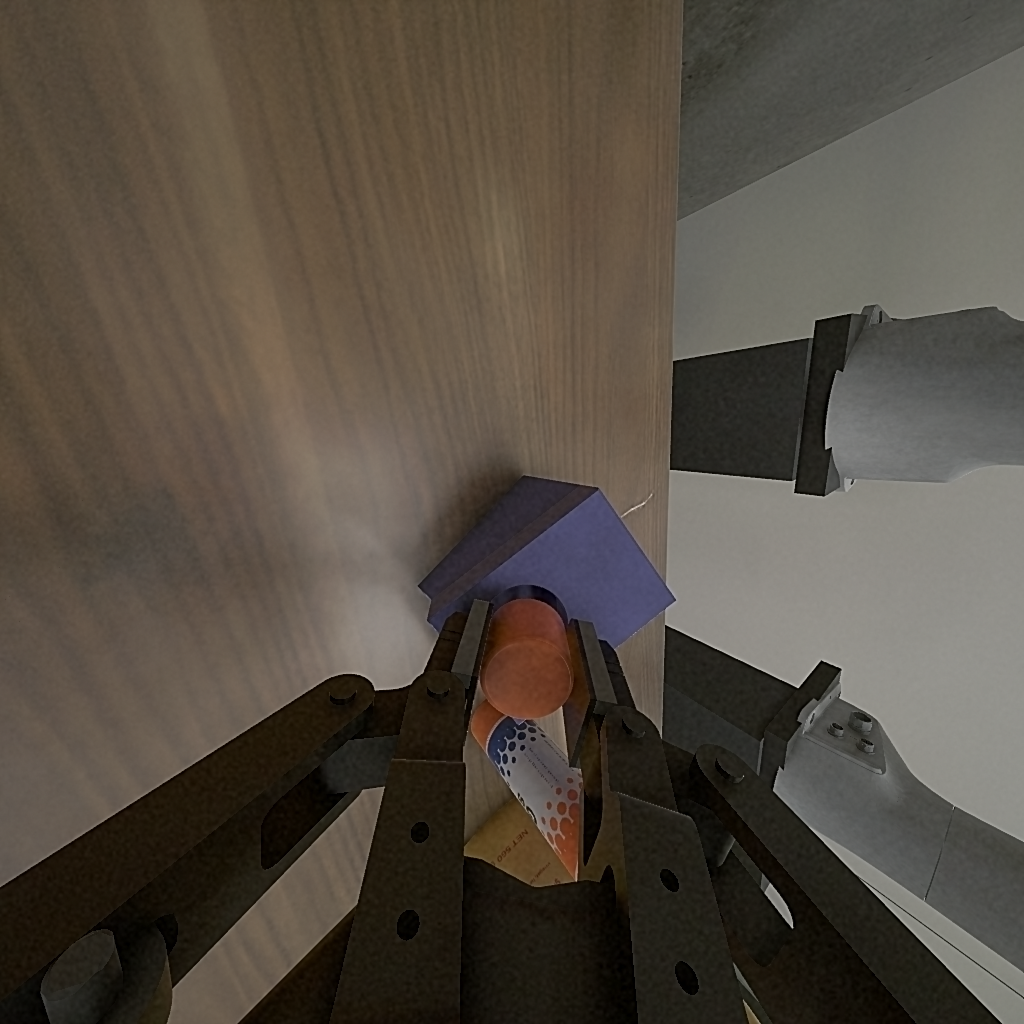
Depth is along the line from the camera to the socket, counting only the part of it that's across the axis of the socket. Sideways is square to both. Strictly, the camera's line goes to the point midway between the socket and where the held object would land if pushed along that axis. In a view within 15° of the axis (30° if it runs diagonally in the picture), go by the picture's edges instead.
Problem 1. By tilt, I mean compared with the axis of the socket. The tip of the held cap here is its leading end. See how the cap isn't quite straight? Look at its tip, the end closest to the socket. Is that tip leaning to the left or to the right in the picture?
Right
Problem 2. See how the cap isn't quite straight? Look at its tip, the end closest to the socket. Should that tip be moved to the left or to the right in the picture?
Left
